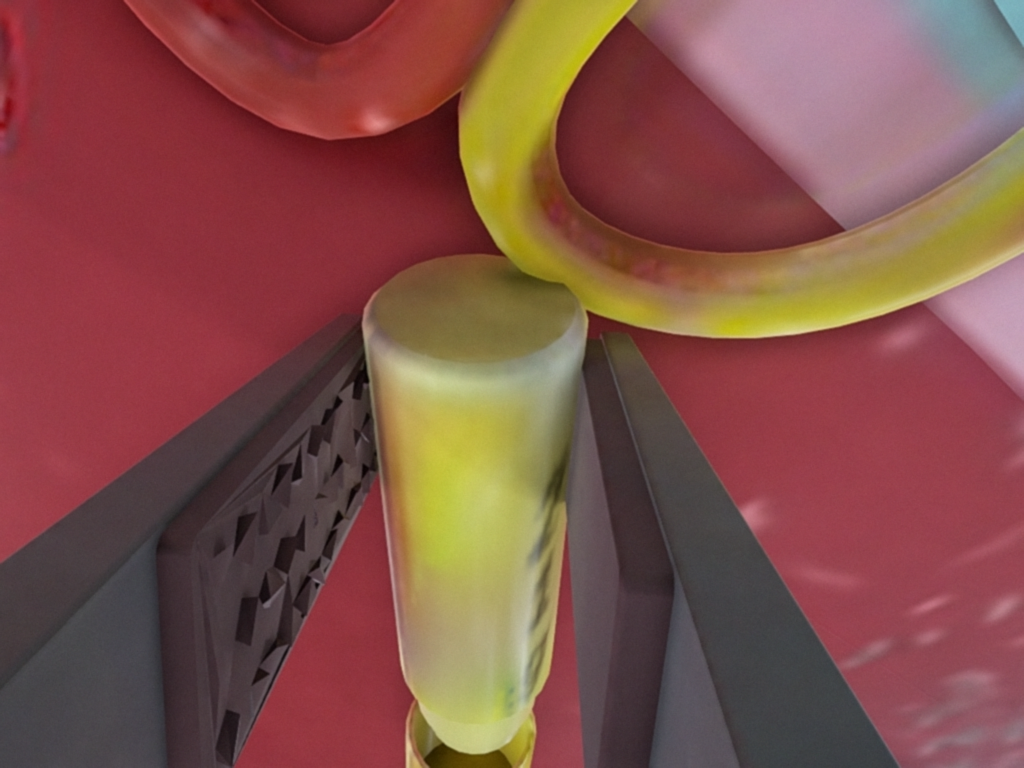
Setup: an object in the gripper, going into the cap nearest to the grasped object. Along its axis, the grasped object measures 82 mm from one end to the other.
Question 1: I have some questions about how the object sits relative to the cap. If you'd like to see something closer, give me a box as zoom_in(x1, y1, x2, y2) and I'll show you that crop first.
zoom_in(240, 318, 690, 768)
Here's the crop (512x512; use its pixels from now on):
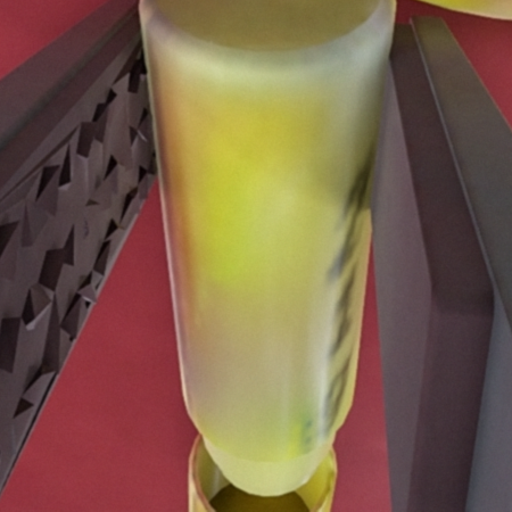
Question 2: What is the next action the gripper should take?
Swing the object's rear end 3.0° to the right, pivoting on its leading end. Shift the object 0.1 cm to the left and 0.2 cm further from the camera. Then slide it straight in.
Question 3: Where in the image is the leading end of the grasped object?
(269, 439)
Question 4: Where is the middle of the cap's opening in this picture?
(263, 464)
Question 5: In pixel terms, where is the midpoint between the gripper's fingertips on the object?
(272, 96)
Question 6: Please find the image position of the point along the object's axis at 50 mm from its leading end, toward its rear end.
(268, 217)
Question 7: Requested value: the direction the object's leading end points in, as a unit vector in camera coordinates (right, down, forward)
[-0.03, 0.78, 0.62]
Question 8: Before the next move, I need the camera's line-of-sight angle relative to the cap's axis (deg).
28.5°
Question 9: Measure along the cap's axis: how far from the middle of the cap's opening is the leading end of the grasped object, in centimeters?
1.1 cm
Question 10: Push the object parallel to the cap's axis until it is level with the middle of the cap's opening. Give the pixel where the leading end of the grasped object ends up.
(265, 477)
